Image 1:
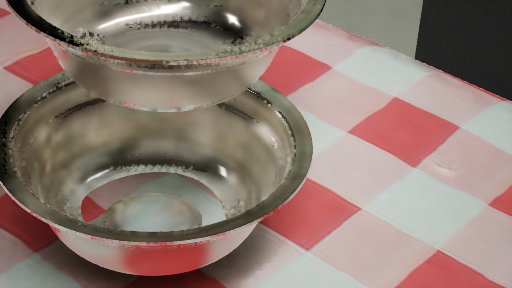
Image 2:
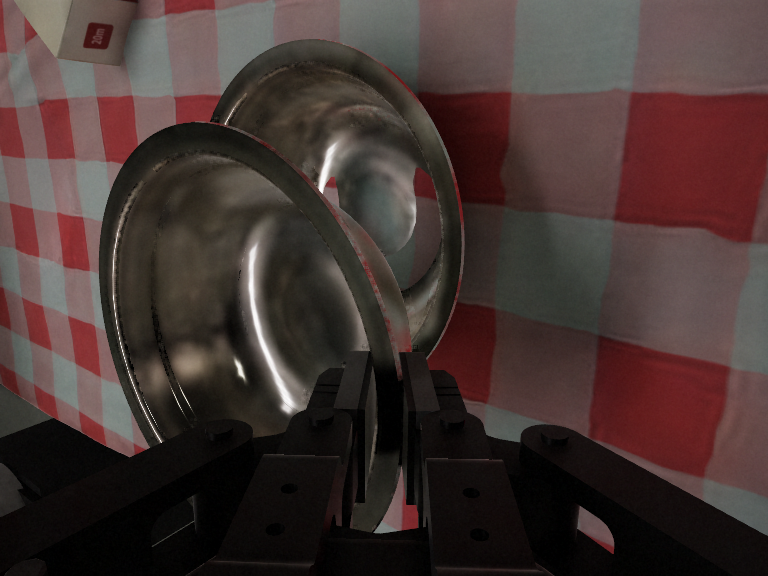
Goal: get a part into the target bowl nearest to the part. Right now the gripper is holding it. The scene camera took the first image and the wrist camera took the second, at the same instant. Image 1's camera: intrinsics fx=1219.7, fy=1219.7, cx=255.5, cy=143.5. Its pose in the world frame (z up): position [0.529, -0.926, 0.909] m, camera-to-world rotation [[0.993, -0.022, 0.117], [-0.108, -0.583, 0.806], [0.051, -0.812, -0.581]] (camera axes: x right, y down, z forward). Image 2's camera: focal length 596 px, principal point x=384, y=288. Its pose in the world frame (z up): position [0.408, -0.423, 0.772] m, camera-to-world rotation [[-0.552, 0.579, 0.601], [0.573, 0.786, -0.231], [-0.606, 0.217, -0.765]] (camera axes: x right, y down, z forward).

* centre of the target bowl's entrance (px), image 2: x=308, y=228
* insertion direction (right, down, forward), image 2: [0.61, -0.22, 0.77]
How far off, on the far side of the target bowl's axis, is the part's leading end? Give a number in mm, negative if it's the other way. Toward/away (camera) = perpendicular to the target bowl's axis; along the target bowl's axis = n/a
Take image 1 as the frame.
33
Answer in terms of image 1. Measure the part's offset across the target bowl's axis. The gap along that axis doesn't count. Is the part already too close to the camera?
No
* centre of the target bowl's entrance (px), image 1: x=151, y=139
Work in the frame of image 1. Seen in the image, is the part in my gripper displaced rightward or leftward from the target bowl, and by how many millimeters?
Rightward, 5 mm
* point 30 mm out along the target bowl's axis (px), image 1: x=151, y=79
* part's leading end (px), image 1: x=163, y=67
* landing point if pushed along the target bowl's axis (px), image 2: x=348, y=307
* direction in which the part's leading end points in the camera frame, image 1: [-0.06, 0.82, 0.58]
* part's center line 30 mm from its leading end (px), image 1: x=165, y=6
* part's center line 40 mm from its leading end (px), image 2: x=229, y=352
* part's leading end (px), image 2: x=321, y=317
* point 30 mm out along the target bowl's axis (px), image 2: x=246, y=240
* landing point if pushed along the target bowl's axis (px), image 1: x=163, y=95
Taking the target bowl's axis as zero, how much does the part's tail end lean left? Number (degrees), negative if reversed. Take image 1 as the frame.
-1
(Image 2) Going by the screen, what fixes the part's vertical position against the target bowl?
Bring it higher
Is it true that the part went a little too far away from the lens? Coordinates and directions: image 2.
No
